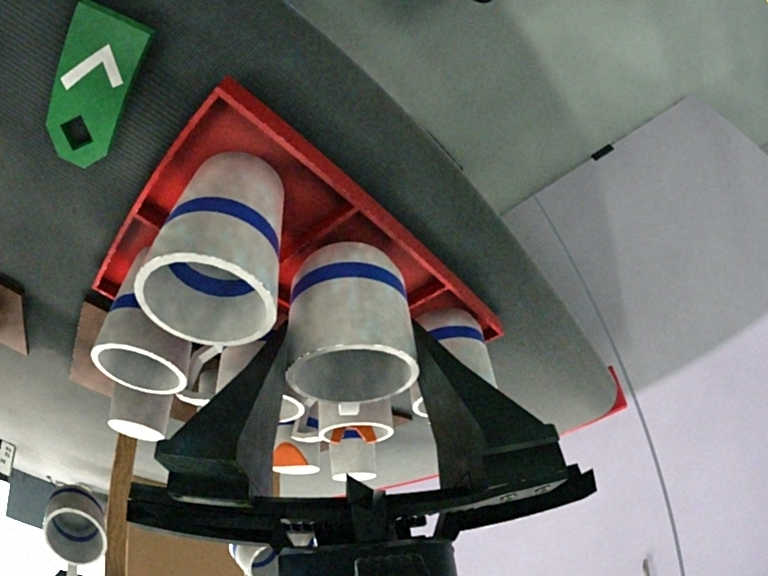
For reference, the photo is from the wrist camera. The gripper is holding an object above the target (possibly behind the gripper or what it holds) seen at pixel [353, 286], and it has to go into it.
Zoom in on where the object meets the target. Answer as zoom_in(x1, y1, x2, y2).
zoom_in(130, 10, 560, 440)
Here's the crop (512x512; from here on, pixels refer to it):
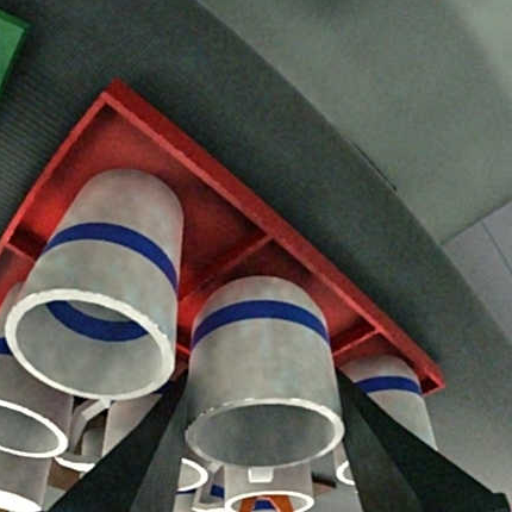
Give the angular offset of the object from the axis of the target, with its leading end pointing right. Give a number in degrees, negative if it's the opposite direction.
-1
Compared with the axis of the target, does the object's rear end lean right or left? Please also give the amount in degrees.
1 degree right
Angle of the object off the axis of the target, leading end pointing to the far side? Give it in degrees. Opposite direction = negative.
1
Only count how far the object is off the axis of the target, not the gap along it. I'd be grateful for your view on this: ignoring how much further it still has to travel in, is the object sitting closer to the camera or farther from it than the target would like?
closer
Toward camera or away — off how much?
14 mm toward the camera.
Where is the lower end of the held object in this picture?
[258, 317]
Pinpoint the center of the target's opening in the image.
[266, 329]
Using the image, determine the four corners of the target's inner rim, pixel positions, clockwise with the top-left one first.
[152, 329], [272, 237], [377, 329], [262, 390]
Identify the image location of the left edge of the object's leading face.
[202, 320]
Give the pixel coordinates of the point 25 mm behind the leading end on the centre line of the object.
[260, 364]
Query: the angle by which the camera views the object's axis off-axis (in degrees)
48
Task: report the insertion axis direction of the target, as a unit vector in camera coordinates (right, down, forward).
[-0.09, -0.77, 0.63]
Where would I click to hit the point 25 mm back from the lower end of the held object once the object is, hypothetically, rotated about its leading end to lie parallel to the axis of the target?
[260, 364]
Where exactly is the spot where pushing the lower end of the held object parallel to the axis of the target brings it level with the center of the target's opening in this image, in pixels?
[258, 308]
